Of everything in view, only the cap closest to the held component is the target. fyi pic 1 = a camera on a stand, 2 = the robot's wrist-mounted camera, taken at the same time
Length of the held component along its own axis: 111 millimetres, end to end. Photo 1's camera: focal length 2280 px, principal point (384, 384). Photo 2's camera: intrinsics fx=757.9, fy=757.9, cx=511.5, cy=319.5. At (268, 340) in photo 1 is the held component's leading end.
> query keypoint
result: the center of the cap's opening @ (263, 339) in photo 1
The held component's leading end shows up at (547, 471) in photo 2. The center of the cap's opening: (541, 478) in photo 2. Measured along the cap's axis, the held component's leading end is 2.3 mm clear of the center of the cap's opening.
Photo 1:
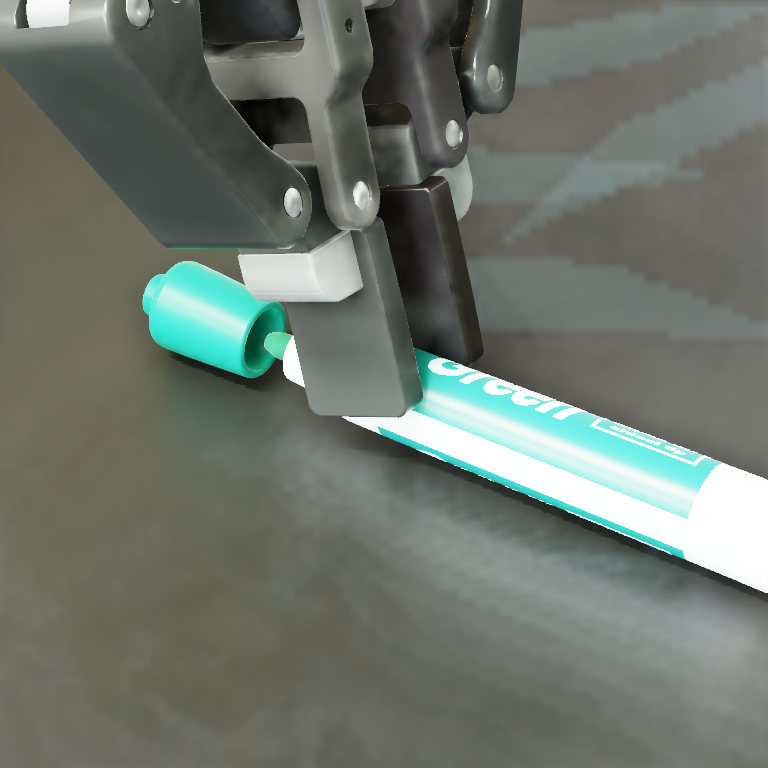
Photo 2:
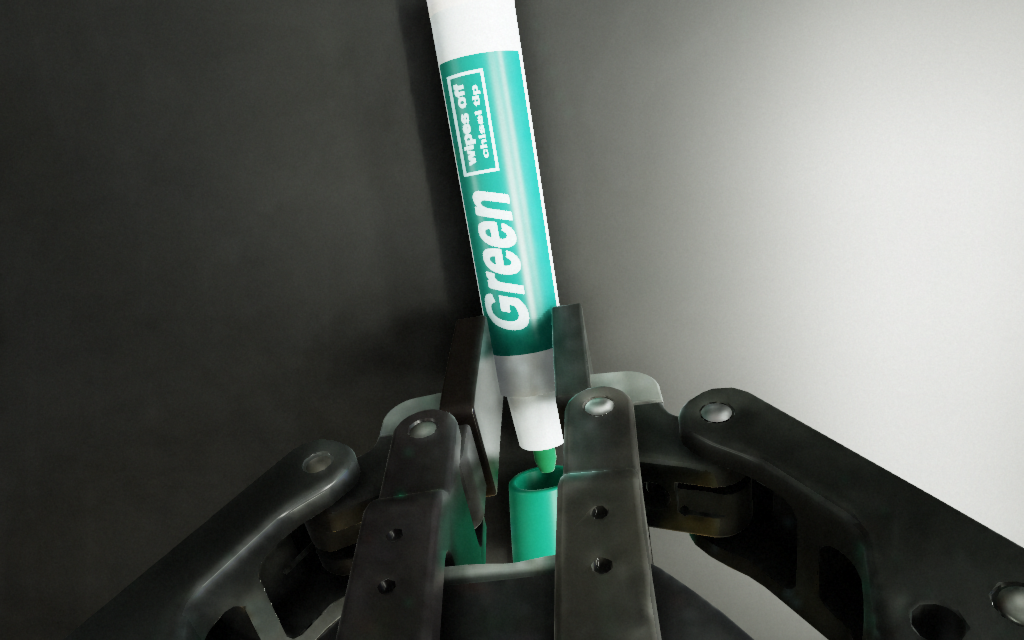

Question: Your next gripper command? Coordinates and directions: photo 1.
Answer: Shift the held component 0.24 cm to the far side. Then guide it straight in.
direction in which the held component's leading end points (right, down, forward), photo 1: [-0.84, -0.33, 0.43]
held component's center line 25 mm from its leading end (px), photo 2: (530, 369)
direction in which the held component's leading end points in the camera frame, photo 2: [0.16, 0.97, 0.16]
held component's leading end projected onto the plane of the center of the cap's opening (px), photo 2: (549, 480)
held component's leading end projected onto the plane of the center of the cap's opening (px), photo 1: (258, 336)

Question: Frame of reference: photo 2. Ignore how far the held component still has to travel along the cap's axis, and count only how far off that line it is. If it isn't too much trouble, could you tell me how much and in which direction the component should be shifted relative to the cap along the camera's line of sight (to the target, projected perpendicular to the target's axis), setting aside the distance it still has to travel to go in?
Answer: 1.7 mm away from the camera

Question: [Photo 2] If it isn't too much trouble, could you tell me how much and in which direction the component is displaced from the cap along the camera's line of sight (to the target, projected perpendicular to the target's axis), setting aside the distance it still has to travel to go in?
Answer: 1.7 mm toward the camera

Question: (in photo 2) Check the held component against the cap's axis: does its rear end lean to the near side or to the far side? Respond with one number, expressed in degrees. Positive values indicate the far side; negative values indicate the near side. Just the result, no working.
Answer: +1
